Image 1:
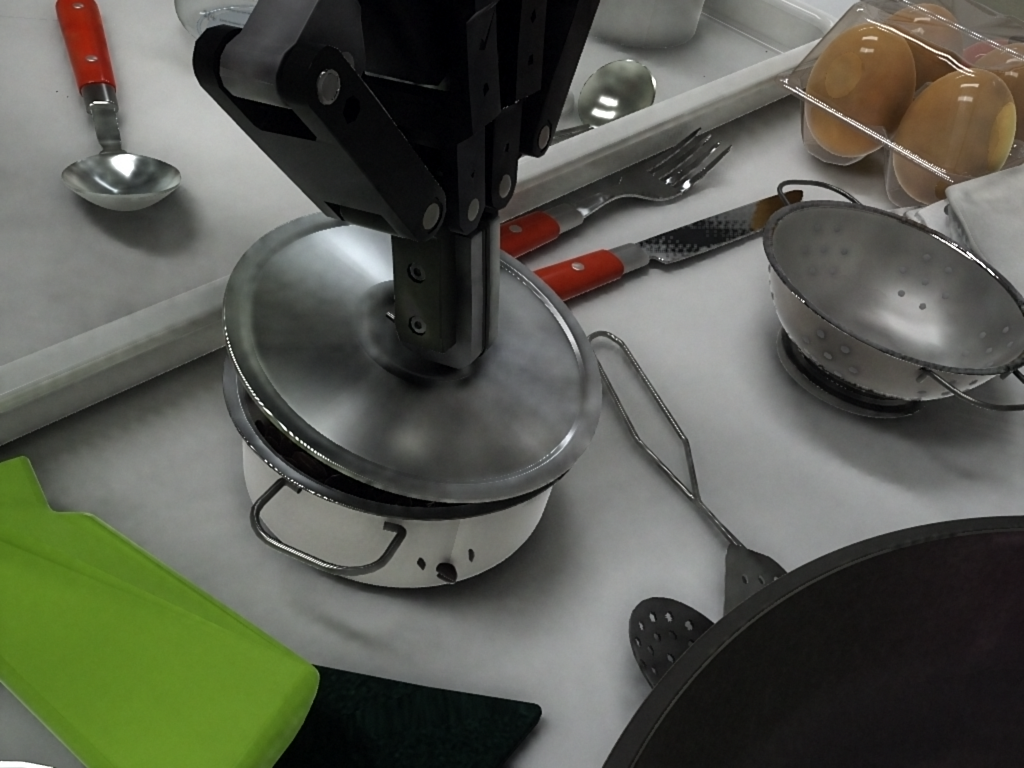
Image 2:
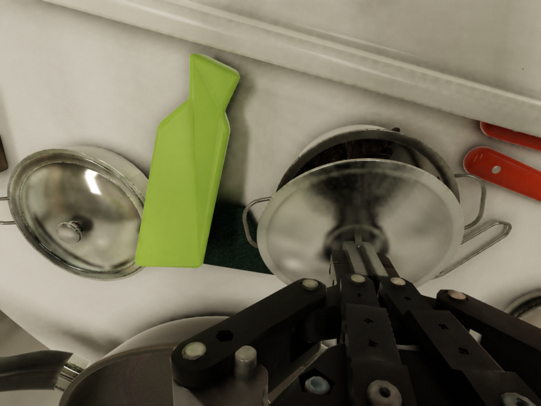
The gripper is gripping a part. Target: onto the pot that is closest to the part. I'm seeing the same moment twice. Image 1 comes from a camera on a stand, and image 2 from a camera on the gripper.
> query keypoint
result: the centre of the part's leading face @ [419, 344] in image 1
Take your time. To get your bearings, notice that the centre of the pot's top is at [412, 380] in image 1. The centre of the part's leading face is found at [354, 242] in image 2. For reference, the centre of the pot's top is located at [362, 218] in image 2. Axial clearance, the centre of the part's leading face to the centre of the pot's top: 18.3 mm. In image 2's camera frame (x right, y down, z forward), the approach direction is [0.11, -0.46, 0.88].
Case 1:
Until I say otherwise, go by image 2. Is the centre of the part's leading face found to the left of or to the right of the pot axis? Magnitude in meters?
Left, 0.0067 m

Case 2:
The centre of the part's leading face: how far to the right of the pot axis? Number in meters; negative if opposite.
-0.0067

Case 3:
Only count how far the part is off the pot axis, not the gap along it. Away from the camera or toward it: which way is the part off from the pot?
away

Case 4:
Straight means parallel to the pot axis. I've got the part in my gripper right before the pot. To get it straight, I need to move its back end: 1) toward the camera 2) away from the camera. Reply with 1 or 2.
1

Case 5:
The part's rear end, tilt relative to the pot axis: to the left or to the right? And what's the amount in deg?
Left, 3°
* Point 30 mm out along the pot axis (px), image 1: [426, 292]
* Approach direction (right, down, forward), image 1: [-0.17, 0.75, 0.64]
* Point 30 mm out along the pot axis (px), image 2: [371, 250]
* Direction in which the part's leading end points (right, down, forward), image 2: [0.09, -0.63, 0.77]
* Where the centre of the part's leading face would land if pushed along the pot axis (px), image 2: [350, 223]
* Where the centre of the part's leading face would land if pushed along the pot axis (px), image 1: [411, 397]
